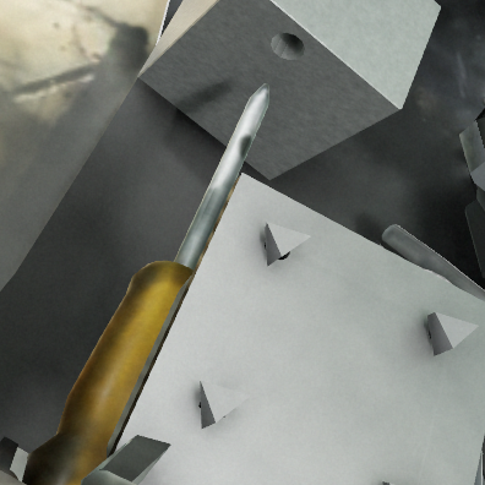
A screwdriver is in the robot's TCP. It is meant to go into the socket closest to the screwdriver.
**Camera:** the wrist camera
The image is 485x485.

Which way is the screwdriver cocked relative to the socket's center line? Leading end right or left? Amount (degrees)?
Left, 1°
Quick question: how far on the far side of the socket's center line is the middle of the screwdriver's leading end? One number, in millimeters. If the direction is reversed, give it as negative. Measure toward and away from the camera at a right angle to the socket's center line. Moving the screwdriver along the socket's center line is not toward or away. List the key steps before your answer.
Leading end at (266, 85), socket at (287, 46)
Gap along the axis ≈ 16.8 mm
Pushed straight in, it lands at (283, 50)
Its miss has a component of 5.2 px to the far side
Scale that way ≈ 2.29 px/mm
Offset = 5.2 / 2.29 = 2.3 mm
Final answer: 2.3
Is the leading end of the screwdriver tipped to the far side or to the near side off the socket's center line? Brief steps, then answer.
Leading end at (266, 85)
50 mm back along its center line: (219, 190)
If it were straight, that would be at (207, 203)
The difference has a component of 15.2 px to the near side
At about 1.95 px/mm, that's 15.2 / 1.95 = 7.8 mm
Its back end leans asin(7.8 / 50) = 9° that way, so its leading end points to the far side
Final answer: Far side
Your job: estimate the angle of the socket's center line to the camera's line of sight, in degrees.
45°
